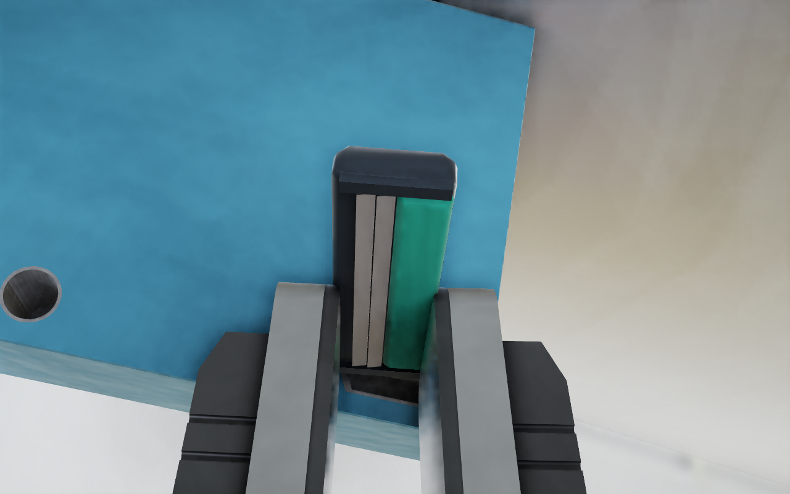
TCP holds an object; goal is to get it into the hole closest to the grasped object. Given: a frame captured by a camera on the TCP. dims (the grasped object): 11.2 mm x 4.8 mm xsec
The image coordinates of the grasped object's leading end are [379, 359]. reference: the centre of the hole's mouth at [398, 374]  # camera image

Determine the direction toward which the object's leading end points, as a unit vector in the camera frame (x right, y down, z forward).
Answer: [-0.05, 0.55, 0.83]
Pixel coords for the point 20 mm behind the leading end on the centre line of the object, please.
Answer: [386, 274]
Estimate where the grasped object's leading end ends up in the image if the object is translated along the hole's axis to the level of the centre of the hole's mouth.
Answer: [373, 368]
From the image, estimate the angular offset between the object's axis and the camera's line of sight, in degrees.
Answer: 27°
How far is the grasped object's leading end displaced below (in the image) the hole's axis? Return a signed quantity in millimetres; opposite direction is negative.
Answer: -0.6
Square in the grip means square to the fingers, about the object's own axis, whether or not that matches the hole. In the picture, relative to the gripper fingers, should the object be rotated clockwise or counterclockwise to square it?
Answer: It should be rotated counterclockwise.
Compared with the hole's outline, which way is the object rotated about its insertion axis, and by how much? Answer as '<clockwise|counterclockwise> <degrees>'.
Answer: counterclockwise 5
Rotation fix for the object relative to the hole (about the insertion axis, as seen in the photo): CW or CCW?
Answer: CW
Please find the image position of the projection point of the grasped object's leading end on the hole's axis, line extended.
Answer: [405, 365]
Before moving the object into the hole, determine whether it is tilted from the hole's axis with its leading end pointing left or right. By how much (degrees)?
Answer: Right, 7°
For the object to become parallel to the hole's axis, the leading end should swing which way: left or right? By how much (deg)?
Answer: Left, 7°
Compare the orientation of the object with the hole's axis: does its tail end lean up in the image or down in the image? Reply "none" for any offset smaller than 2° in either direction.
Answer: Up
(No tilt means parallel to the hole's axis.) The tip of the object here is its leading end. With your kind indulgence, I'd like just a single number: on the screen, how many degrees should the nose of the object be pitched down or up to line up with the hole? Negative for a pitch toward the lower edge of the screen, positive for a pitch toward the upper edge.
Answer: +13°
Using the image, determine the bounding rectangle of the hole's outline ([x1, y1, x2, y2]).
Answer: [347, 343, 447, 408]
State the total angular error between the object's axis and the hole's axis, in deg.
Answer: 15°
